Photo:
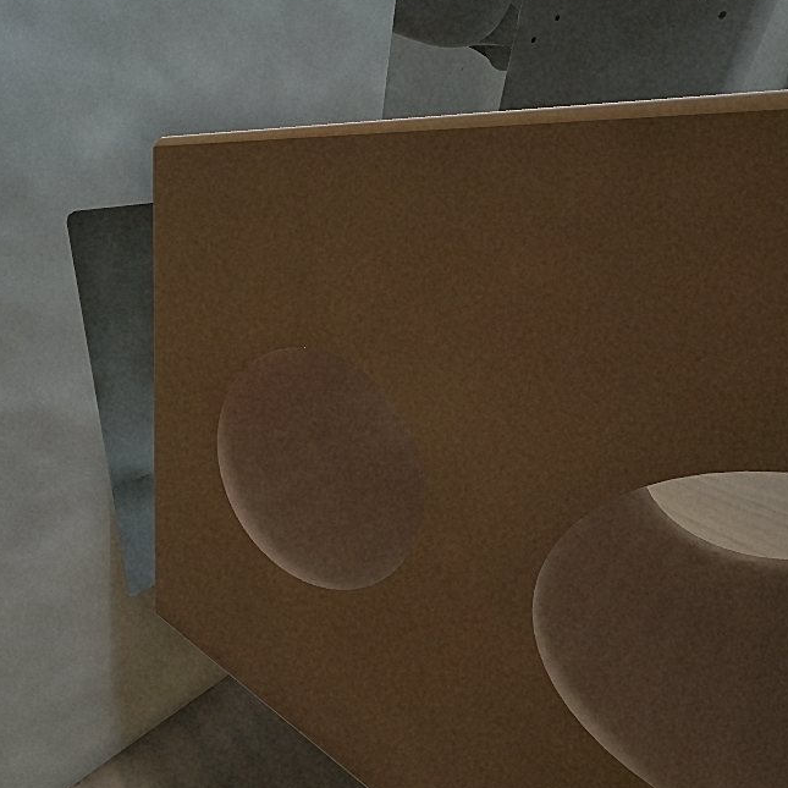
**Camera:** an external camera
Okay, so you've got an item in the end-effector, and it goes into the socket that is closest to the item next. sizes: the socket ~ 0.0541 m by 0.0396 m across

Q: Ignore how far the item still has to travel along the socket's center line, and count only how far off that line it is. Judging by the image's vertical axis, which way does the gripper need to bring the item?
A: Down
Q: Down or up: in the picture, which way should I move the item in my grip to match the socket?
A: down
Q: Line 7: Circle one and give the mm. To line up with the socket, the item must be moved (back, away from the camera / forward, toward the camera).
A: Back, away from the camera, 1.7 mm
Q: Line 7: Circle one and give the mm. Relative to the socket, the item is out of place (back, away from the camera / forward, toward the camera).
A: Forward, toward the camera, 1.7 mm
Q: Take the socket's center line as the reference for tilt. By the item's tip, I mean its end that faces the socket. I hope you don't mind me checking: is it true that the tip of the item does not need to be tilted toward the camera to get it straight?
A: Yes
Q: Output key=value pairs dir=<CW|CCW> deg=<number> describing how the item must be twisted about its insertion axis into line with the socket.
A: dir=CCW deg=8
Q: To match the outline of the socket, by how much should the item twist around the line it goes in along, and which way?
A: Anticlockwise, 8°.
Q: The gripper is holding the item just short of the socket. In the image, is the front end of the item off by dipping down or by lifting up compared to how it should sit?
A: down
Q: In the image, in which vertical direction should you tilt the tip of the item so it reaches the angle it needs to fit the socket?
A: Up
